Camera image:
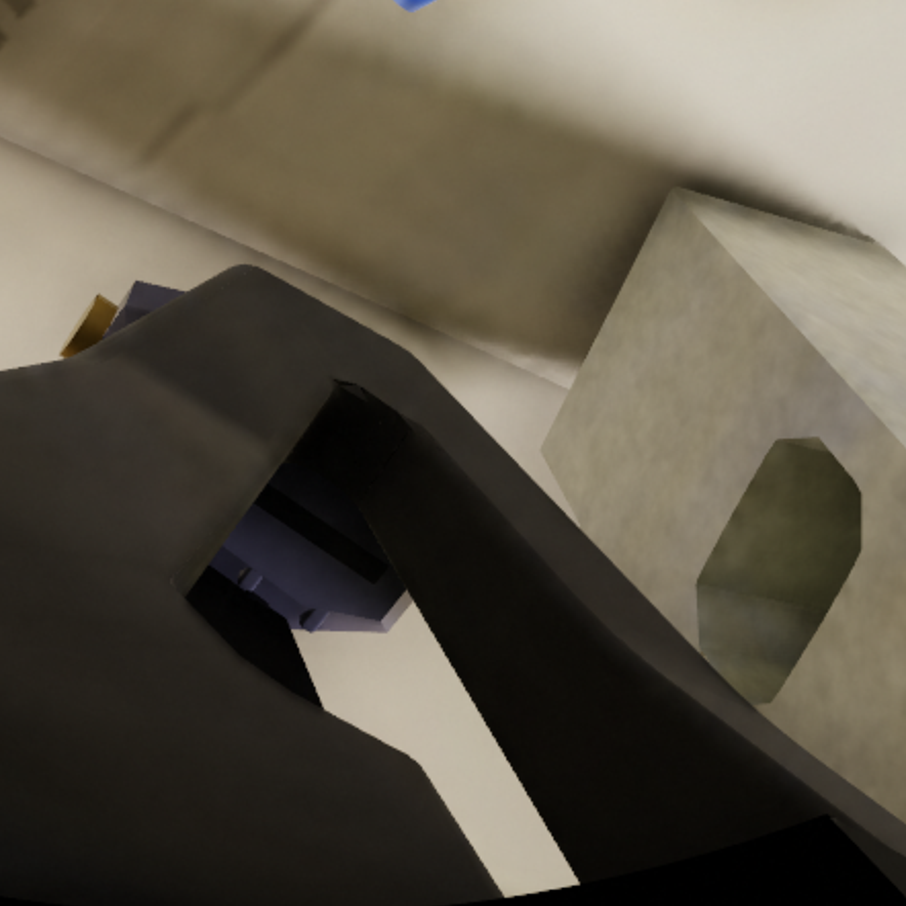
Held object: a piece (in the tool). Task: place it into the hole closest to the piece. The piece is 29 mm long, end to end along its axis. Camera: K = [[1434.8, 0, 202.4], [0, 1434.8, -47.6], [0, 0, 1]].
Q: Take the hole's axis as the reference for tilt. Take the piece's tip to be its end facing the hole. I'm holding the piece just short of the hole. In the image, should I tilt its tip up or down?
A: Up
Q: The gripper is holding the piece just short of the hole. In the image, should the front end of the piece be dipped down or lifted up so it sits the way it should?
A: up
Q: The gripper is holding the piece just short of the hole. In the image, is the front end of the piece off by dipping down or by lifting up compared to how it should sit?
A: down
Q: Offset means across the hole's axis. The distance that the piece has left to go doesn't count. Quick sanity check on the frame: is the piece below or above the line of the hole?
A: Below
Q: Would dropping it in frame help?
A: No
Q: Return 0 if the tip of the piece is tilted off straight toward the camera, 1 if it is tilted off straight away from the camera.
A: 0
